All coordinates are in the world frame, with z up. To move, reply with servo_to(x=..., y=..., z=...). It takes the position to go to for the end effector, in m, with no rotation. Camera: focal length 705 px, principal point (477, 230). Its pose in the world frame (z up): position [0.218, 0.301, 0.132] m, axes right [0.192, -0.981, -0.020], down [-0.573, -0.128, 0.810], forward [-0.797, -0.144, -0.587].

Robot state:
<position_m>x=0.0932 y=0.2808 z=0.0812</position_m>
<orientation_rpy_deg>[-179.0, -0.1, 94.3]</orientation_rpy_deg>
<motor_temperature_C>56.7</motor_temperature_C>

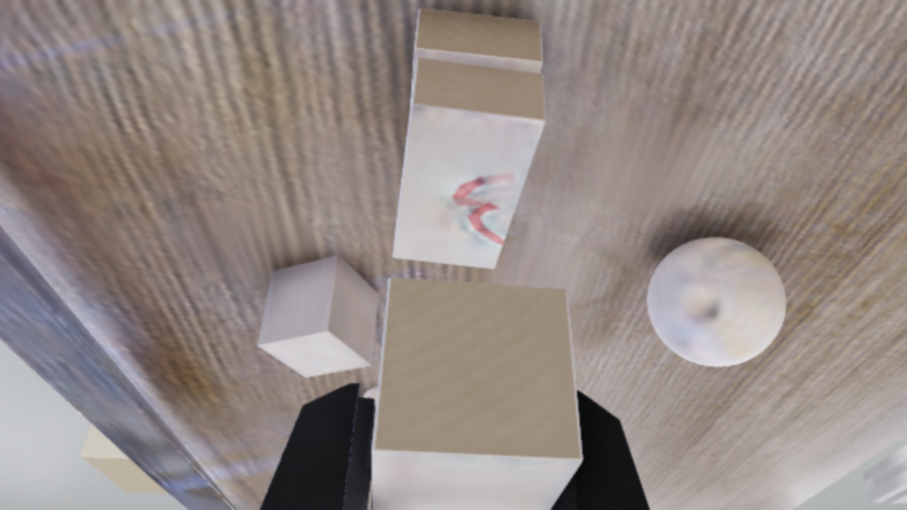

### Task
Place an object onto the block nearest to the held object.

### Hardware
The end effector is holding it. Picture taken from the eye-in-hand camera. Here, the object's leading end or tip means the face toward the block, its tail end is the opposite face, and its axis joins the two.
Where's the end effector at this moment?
x=0.0932 y=0.2808 z=0.0812
